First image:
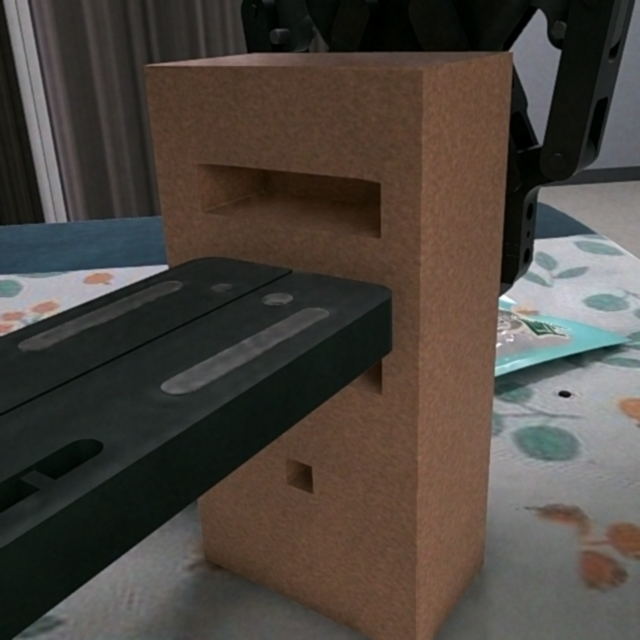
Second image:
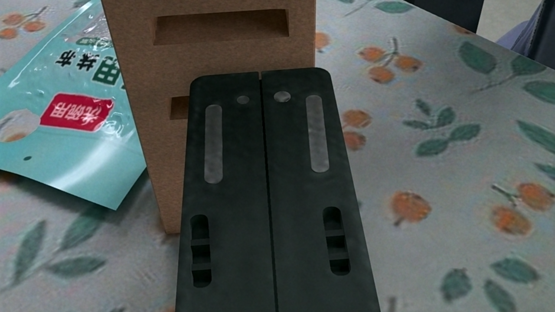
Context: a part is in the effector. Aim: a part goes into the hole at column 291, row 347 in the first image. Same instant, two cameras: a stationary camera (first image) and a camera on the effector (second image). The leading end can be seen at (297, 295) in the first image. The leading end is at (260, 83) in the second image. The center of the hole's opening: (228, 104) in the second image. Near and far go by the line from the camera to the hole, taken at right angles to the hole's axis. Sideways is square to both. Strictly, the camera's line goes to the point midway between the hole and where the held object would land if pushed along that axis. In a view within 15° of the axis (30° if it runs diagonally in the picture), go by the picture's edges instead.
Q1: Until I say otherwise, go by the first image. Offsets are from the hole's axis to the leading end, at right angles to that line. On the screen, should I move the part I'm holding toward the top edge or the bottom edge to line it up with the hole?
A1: bottom

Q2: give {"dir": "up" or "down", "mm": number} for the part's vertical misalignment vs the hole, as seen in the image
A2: {"dir": "up", "mm": 11.6}

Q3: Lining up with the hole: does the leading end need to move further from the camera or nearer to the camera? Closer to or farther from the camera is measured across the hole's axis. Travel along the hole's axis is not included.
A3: further

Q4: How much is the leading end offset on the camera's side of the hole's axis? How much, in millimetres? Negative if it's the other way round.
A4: 27.9

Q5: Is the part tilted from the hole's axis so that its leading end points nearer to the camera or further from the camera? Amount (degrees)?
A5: 0°
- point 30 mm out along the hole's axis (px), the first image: (224, 389)
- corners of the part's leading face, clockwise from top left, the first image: (213, 255), (393, 286), (393, 340), (218, 302)
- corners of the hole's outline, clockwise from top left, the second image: (164, 97), (290, 88), (290, 111), (169, 120)
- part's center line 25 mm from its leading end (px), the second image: (263, 120)
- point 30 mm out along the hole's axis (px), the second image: (229, 146)
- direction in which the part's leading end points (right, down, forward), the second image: [-0.07, -0.71, 0.70]
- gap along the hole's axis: 17.2 mm
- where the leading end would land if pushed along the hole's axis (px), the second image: (258, 60)
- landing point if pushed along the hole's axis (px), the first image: (335, 275)

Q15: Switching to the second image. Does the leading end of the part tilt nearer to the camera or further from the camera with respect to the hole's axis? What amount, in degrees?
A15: 0°

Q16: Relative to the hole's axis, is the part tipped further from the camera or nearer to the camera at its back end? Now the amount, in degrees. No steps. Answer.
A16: 0°
